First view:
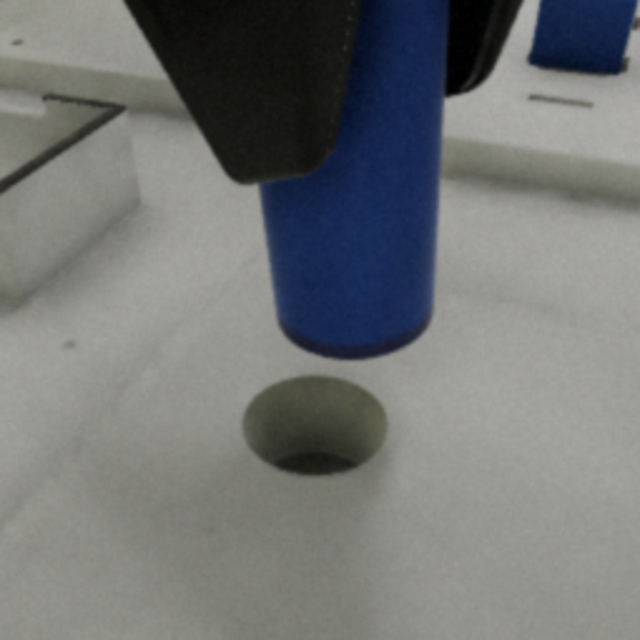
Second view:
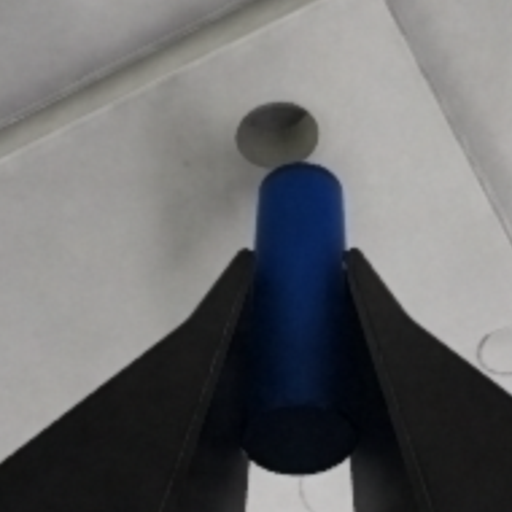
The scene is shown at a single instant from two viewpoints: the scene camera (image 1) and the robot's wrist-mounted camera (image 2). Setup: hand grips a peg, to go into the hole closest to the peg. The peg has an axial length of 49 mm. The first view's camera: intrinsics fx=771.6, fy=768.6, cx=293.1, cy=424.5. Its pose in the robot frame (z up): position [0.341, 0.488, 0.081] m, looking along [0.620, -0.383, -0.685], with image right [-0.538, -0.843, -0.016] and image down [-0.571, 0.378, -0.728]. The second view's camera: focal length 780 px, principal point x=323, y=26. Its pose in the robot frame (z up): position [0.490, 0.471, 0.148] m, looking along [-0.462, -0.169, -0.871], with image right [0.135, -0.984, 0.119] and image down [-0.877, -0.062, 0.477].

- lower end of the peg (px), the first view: x=354, y=311
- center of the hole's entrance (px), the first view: x=315, y=421
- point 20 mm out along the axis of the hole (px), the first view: x=315, y=273
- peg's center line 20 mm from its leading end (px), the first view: x=347, y=124
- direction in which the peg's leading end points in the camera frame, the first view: [0.09, 0.68, 0.72]
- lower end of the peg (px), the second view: x=300, y=194
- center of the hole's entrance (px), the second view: x=277, y=137
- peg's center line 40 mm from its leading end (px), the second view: x=301, y=380
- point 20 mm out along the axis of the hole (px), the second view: x=285, y=203
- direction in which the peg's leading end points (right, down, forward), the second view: [-0.03, -0.48, 0.88]
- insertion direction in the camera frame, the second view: [-0.12, -0.48, 0.87]
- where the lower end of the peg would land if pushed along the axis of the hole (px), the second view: x=293, y=145
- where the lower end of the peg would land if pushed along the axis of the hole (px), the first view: x=349, y=419

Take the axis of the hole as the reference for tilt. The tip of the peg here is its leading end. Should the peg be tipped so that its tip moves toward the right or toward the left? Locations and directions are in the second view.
Its tip should move toward the left.

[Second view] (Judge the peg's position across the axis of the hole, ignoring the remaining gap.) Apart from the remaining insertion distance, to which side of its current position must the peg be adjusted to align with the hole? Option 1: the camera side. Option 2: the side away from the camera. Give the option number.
1

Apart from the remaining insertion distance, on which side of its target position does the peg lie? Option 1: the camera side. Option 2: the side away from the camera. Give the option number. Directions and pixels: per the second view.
2
